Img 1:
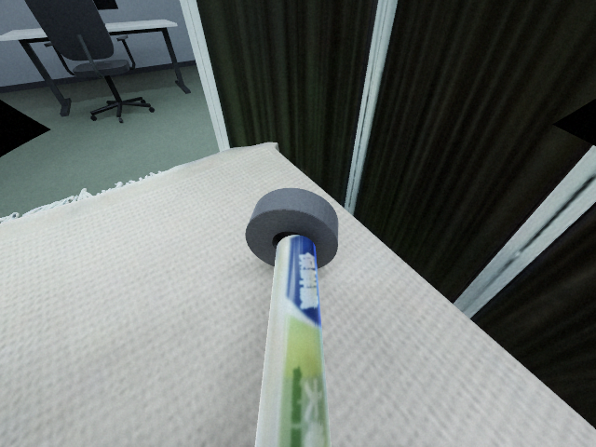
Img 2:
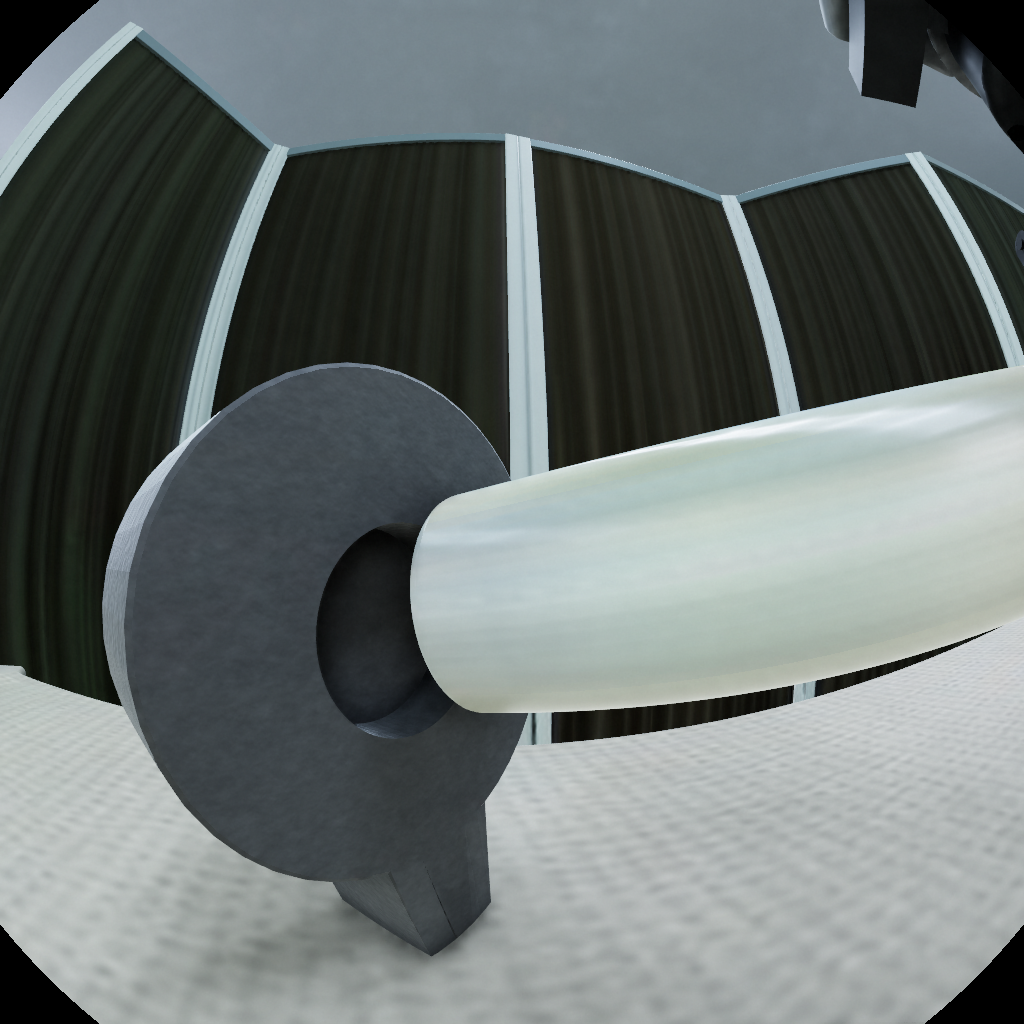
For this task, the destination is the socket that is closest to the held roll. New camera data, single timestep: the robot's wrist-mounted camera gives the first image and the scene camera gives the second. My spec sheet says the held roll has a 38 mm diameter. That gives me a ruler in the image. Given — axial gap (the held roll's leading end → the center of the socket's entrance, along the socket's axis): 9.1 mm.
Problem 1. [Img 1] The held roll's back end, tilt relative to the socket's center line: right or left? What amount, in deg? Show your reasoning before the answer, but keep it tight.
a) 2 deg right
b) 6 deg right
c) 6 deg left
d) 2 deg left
Leading end at (296, 248)
50 mm back along its center line: (295, 290)
If it were straight, that would be at (287, 294)
The difference has a component of 6.8 px right
At about 1.22 px/mm, that's 6.8 / 1.22 = 5.6 mm
Its back end leans asin(5.6 / 50) = 6° that way, so its leading end points left
Answer: b
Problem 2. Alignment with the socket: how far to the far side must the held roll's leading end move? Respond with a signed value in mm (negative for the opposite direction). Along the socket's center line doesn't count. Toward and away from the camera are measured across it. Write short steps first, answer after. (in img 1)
Img 1: leading end at (296, 248), socket at (290, 244)
Img 2: leading end at (473, 603), socket at (409, 631)
Let g be the gap along the axis, d the offset away from img 1's camera, and s the offset to the right in img 1
s ≈ 6.0 mm
In img 1 it looks 3.0 mm out along the axis: 0.77 g + 0.64 d - 0.01 s = 3.0
In img 2 it looks -6.1 mm across the axis (down is positive): 1.0 d - 0.01 s = -6.1
Solving: g = 9.0 mm, d = -6.0 mm
Answer: 6.0
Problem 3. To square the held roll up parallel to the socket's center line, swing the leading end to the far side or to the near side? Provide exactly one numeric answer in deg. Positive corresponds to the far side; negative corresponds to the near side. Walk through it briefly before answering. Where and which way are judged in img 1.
Leading end at (296, 248)
50 mm back along its center line: (295, 290)
If it were straight, that would be at (287, 294)
The difference has a component of 4.6 px to the near side
At about 0.62 px/mm, that's 4.6 / 0.62 = 7.4 mm
Its back end leans asin(7.4 / 50) = 9° that way, so its leading end points to the far side
Answer: -9
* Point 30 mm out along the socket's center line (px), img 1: (285, 268)
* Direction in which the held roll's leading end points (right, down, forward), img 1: [0.00, -0.60, 0.80]
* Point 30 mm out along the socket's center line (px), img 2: (563, 645)
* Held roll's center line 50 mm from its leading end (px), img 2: (775, 553)
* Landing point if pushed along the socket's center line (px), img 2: (435, 602)
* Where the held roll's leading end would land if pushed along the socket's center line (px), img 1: (297, 241)
